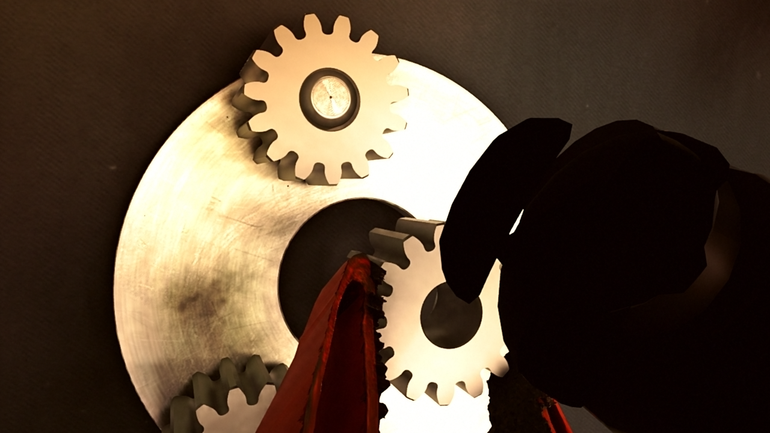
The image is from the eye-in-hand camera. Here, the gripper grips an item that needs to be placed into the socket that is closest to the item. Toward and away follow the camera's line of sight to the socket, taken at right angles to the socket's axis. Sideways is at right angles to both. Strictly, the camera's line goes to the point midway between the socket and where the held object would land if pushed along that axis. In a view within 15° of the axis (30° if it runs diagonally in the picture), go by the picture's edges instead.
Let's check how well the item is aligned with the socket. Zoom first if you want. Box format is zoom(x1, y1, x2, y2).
zoom(230, 110, 540, 420)
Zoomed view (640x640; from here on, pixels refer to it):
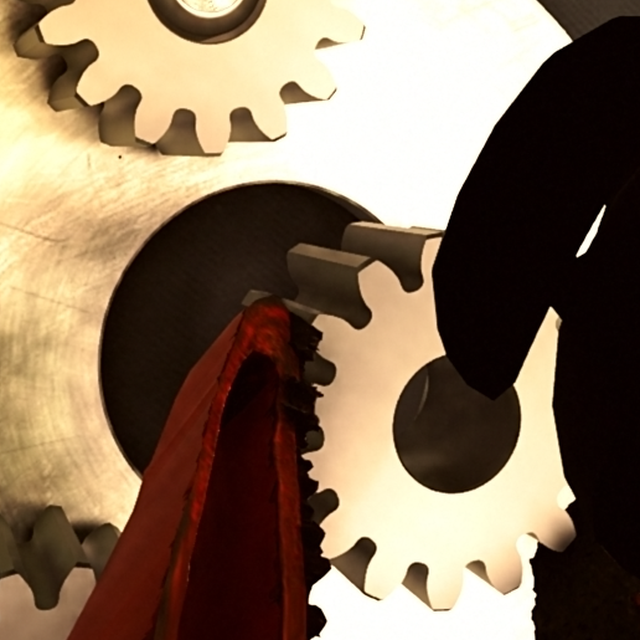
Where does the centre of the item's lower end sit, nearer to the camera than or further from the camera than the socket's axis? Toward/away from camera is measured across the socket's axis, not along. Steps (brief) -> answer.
Leading end at (373, 383), socket at (274, 356)
Gap along the axis ≈ 22.0 mm
Pushed straight in, it lands at (316, 356)
Its miss has a component of 37.4 px further from the camera
Scale that way ≈ 6.34 px/mm
Offset = 37.4 / 6.34 = 5.9 mm
So: further
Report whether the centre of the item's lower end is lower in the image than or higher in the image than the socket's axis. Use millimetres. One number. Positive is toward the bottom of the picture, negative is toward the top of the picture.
-2.8
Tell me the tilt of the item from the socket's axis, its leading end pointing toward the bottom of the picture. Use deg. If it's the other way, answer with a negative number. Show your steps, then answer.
Leading end at (373, 383)
20 mm back along its center line: (438, 414)
If it were straight, that would be at (440, 415)
The difference has a component of 0.7 px toward the top of the picture
At about 8.73 px/mm, that's 0.7 / 8.73 = 0.1 mm
Its tail end leans asin(0.1 / 20) = 0° that way
So: 0
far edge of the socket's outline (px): (414, 426)
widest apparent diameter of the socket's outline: 350 px
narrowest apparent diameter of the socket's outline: 323 px
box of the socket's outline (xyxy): [104, 182, 431, 528]
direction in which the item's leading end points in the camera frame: [-0.33, -0.05, 0.94]
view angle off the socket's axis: 20 degrees
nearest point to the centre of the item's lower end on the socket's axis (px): (327, 384)
